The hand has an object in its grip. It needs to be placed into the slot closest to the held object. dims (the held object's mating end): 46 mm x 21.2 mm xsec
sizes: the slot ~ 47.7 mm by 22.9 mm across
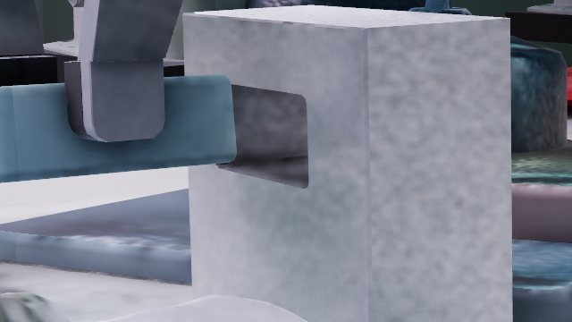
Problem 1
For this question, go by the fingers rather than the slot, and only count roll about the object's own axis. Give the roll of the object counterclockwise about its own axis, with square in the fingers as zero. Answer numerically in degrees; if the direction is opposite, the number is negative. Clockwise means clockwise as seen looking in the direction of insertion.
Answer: 5

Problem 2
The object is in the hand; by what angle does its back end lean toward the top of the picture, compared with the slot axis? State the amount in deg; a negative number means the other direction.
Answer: 1

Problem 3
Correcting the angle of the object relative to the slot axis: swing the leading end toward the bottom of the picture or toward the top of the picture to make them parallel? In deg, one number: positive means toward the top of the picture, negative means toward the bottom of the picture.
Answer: 1

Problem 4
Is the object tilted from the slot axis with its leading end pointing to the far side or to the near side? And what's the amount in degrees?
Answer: far side, 2 degrees

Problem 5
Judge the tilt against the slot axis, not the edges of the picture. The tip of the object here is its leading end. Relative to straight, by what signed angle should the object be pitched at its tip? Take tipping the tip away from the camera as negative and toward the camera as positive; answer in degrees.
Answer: +2°

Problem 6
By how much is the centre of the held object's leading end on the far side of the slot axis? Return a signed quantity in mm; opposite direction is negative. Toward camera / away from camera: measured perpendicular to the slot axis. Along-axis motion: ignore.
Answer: 4.3

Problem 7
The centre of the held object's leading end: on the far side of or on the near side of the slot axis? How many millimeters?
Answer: far side, 4.3 mm

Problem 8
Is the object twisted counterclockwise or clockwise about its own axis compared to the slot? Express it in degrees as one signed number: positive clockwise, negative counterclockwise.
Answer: -8

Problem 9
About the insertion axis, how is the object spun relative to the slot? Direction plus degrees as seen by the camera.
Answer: CCW 8°

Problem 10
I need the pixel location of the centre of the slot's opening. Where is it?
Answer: (258, 133)

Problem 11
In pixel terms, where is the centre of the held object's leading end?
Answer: (194, 121)

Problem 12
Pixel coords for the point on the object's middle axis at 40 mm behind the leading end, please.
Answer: (47, 132)

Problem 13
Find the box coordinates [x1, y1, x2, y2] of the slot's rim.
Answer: [211, 81, 309, 190]

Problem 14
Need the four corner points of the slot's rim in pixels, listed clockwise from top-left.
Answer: (211, 81), (306, 95), (309, 190), (214, 167)

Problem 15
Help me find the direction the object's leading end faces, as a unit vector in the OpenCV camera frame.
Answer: [0.85, -0.08, 0.53]

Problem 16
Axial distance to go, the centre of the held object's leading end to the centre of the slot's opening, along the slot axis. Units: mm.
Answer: 15.3 mm

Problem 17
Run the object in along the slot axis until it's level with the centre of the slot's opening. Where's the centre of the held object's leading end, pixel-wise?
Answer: (248, 115)

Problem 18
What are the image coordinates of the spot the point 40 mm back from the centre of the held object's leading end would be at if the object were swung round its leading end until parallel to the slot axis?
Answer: (46, 135)
